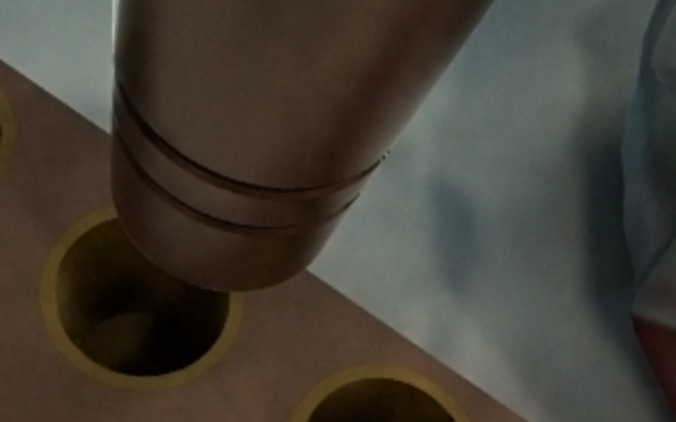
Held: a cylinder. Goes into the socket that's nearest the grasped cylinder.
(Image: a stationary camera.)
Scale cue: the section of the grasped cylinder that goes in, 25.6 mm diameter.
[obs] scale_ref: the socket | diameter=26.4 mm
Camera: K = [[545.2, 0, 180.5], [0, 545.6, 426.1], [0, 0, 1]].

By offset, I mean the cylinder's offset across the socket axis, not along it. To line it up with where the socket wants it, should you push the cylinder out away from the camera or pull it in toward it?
Pull in

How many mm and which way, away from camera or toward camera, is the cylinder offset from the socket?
3.0 mm away from the camera.

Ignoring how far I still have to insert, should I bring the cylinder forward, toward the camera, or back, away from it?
I should bring it forward.

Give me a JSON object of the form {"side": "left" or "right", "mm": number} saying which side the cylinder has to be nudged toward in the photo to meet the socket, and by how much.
{"side": "left", "mm": 8.0}

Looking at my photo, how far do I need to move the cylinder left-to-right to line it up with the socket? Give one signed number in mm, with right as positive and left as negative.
-8.0 mm

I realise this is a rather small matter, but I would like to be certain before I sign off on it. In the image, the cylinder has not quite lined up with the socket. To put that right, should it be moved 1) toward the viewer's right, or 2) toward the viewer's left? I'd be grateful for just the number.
2

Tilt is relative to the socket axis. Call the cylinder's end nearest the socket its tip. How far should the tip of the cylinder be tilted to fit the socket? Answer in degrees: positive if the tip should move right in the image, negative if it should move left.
+2°

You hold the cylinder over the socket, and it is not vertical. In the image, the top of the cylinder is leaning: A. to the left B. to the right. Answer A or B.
B
